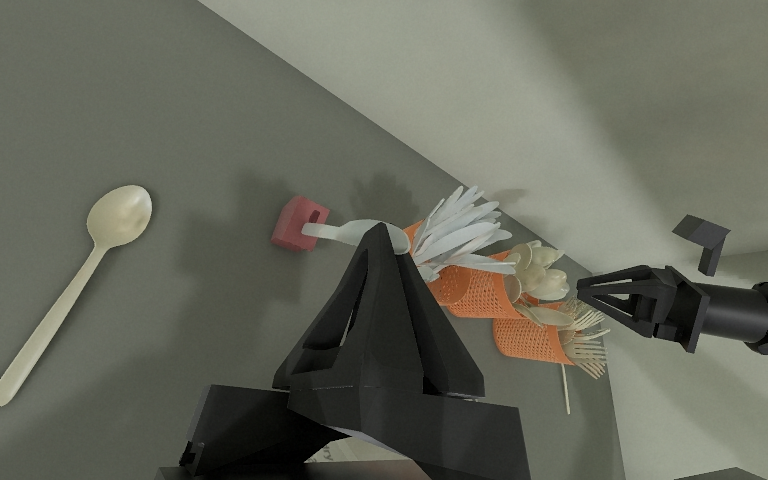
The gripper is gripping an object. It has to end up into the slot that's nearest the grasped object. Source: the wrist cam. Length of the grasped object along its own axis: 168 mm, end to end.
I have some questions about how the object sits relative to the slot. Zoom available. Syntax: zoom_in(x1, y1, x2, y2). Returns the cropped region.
zoom_in(250, 160, 350, 260)
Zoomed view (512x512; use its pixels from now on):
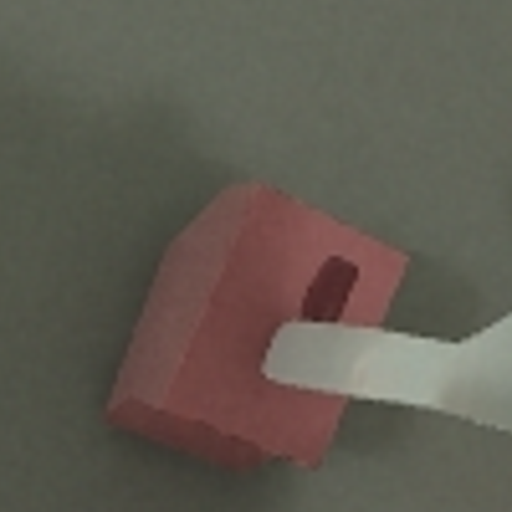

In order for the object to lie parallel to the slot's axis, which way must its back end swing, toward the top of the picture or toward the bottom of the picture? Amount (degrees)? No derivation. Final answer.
down, 1°

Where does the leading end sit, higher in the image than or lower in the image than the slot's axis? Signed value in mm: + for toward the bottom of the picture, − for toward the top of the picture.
10.8

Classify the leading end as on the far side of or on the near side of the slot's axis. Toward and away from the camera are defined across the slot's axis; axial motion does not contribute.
near side

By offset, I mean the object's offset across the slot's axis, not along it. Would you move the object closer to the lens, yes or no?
No
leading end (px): (276,349)
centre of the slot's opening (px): (326,297)
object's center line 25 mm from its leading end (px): (314,355)
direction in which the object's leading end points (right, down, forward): [-0.51, -0.08, 0.86]
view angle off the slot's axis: 16°

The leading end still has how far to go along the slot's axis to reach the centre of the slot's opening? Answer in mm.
Hard to tell from this far: probably 0 to 16 mm. A closer look would help.
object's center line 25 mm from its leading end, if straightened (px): (315,358)
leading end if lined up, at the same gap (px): (330,298)
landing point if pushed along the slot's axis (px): (272,349)
